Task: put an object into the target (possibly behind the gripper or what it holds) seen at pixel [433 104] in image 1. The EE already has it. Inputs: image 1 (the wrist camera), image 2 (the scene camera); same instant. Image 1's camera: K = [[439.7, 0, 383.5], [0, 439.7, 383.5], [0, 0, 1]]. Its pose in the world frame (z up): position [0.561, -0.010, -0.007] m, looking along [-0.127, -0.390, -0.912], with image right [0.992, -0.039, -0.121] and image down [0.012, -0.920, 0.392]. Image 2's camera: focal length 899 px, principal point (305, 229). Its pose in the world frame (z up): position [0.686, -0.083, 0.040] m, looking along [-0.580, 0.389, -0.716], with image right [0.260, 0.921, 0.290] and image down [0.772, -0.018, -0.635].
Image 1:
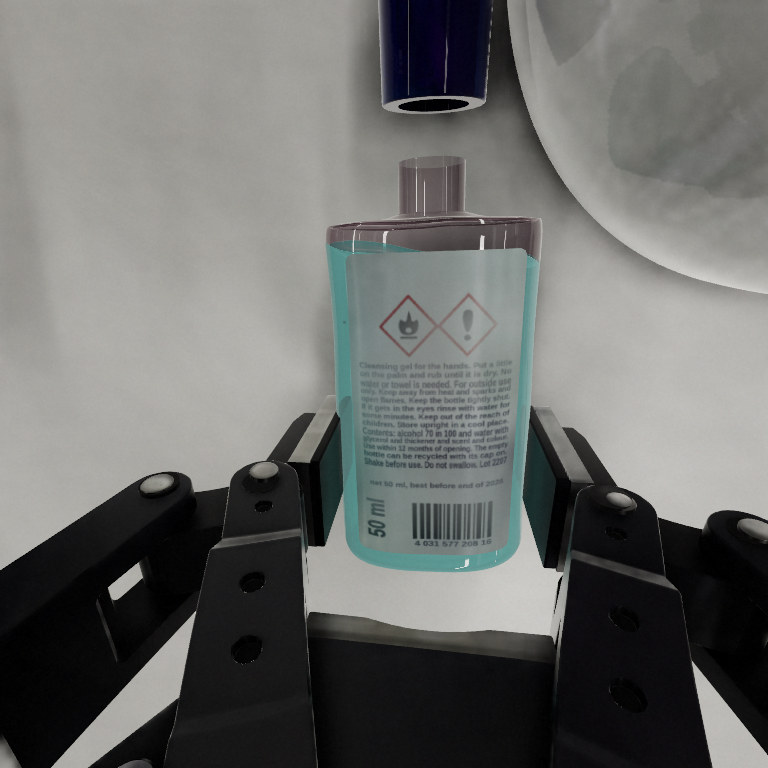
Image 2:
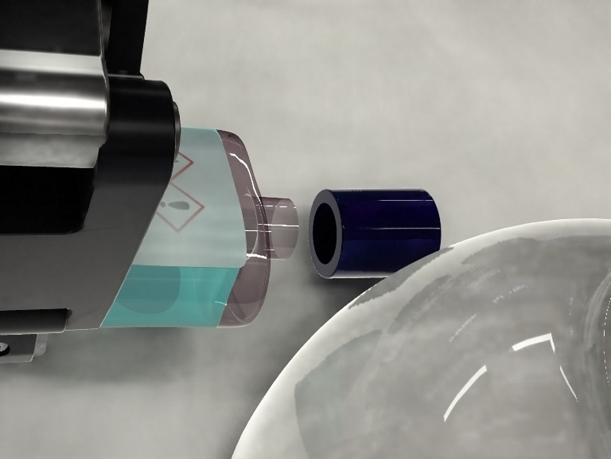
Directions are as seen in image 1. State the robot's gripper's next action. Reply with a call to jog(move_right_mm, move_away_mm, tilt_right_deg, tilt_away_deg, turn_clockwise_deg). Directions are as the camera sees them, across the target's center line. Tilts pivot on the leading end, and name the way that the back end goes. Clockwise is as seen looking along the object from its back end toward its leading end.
jog(0.3, 1.8, 0, 5, 0)
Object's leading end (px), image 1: (431, 162)
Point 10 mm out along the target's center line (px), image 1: (433, 156)
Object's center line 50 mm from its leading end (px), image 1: (431, 378)
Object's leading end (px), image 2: (284, 228)
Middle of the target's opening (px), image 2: (325, 233)
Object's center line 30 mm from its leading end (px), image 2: (165, 223)
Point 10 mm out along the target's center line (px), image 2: (287, 234)
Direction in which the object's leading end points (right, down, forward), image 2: [0.89, 0.04, 0.46]
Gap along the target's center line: 11 mm
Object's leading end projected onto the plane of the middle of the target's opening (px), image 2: (326, 228)
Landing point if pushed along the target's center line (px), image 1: (431, 103)
